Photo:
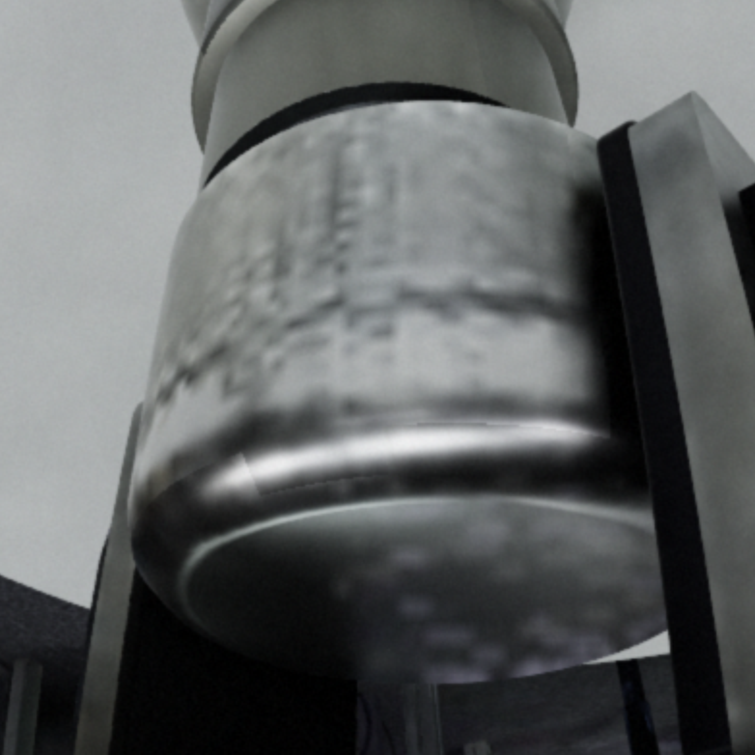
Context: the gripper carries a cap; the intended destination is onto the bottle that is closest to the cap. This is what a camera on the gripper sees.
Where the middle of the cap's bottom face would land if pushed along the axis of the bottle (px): x=426, y=252
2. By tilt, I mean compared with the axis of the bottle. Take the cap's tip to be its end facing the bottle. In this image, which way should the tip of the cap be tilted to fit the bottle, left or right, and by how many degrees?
Left, 3 degrees
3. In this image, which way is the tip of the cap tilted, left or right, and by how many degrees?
Right, 3 degrees
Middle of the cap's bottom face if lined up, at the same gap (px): x=396, y=285
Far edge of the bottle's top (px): x=406, y=382
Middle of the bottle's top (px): x=393, y=252
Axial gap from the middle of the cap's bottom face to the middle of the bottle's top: 3.7 mm
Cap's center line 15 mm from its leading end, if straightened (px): x=445, y=444
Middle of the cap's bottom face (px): x=429, y=285
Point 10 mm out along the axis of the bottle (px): x=400, y=347
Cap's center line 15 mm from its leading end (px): x=433, y=456
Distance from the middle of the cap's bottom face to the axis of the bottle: 2.6 mm
